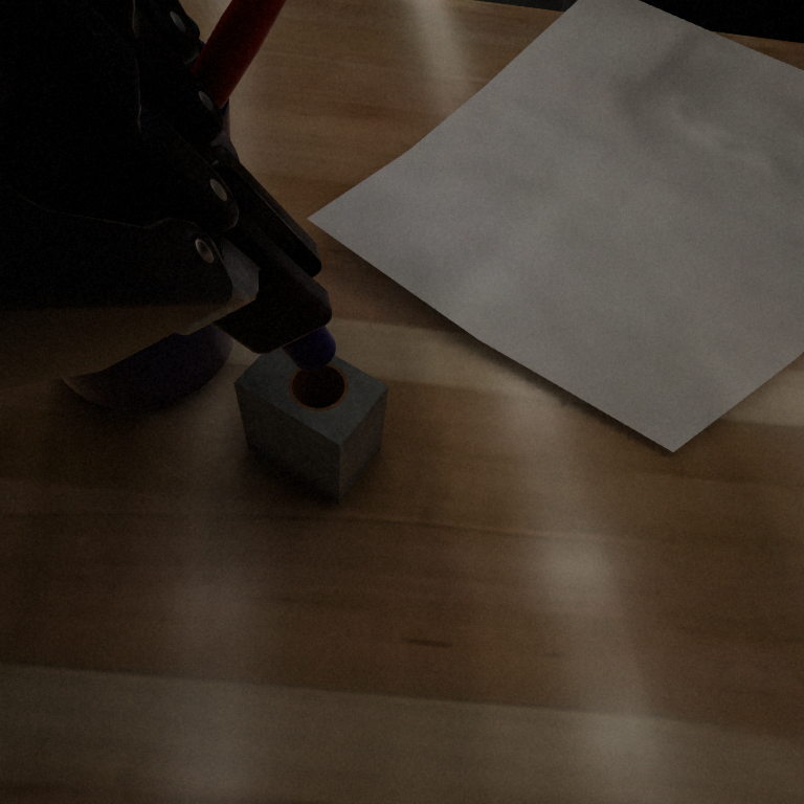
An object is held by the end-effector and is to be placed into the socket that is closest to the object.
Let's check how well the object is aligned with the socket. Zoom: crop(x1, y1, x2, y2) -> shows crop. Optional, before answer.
crop(270, 330, 390, 450)
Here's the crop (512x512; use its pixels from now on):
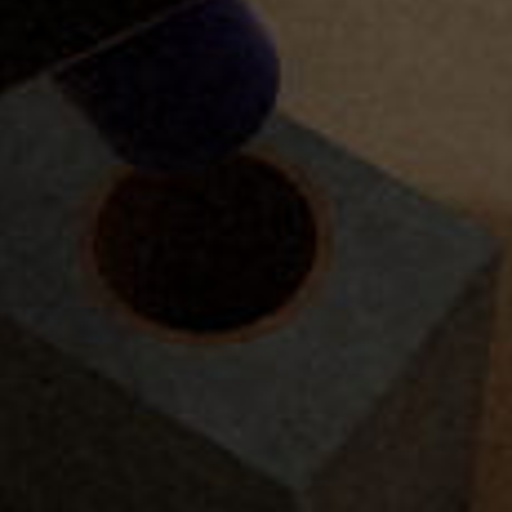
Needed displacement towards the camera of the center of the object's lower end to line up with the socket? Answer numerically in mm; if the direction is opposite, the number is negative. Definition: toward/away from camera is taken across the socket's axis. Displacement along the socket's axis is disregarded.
0.1
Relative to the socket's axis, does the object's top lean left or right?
left
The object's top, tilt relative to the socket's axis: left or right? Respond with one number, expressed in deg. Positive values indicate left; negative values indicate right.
22
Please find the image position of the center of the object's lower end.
(192, 94)
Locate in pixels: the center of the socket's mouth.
(205, 238)
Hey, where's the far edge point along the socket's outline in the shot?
(202, 148)
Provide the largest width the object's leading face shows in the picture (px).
199 px
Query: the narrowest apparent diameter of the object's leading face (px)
153 px
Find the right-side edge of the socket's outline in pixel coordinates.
(317, 235)
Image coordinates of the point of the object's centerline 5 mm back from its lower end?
(159, 51)
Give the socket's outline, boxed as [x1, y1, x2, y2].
[93, 148, 316, 332]
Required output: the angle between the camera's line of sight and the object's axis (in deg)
40°
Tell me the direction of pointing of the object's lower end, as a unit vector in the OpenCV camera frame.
[0.28, 0.45, 0.85]
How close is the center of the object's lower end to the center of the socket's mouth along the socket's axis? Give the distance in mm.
15.8 mm
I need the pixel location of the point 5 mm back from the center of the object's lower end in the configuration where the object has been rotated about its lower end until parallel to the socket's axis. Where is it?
(190, 44)
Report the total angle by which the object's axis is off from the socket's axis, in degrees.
22°
